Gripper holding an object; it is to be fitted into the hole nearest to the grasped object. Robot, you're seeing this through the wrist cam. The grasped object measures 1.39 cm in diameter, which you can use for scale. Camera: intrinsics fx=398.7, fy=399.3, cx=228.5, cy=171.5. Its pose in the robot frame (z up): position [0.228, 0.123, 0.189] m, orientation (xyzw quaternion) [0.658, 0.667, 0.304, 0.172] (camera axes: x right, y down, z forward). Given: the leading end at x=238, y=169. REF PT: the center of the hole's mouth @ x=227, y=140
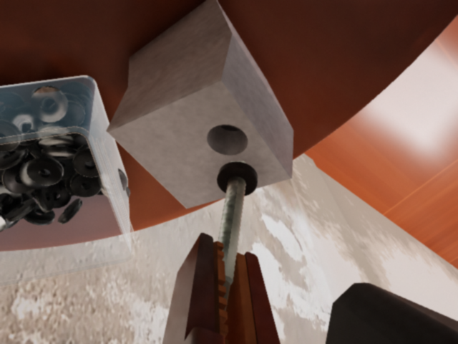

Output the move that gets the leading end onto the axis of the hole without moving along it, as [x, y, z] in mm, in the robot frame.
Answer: [-2.1, -5.6, -1.3]

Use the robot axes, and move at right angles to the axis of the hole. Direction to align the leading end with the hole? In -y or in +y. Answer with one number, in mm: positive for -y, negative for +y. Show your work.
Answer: Move right ≈ -5.9 mm, along [0.06, 0.96, 0.28]
Move away from the camera ≈ -1.8 mm, along [0.99, -0.01, -0.17]
y: -5.9 × 0.96 + -1.8 × -0.01 = -5.6 mm
Answer: 5.6

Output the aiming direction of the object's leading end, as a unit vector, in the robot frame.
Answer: [-0.06, 0.28, -0.96]

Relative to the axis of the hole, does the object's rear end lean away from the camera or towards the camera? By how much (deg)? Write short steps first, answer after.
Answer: If it were straight, the object would be seen about 48° from end-on
It's seen about 42° from end-on
Its rear end leans 48 - 42 = 6° towards the camera, so its leading end points away from the camera
Answer: 6° towards

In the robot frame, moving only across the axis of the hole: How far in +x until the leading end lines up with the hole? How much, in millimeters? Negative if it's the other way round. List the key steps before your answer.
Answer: Move right ≈ -5.9 mm, along [0.06, 0.96, 0.28]
Move away from the camera ≈ -1.8 mm, along [0.99, -0.01, -0.17]
x: -5.9 × 0.06 + -1.8 × 0.99 = -2.1 mm
Answer: -2.1

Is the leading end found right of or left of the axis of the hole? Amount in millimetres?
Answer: 5.9 mm right

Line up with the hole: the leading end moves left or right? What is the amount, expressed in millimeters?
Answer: 5.9 mm left

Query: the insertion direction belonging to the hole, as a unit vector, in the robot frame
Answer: [-0.16, 0.28, -0.95]

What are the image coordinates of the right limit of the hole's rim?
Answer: x=247, y=144

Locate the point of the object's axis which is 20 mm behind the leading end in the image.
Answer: x=232, y=211

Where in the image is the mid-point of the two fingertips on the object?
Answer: x=217, y=265

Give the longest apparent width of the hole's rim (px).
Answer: 42

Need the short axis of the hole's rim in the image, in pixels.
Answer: 30

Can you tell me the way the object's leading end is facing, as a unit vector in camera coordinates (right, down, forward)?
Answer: [0.12, -0.67, 0.73]

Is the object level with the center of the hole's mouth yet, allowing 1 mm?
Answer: No

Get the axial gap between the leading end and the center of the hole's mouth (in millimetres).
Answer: 11.5

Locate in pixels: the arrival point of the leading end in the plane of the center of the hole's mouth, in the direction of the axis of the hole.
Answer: x=242, y=146

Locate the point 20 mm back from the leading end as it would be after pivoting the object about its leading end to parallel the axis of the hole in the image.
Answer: x=231, y=215
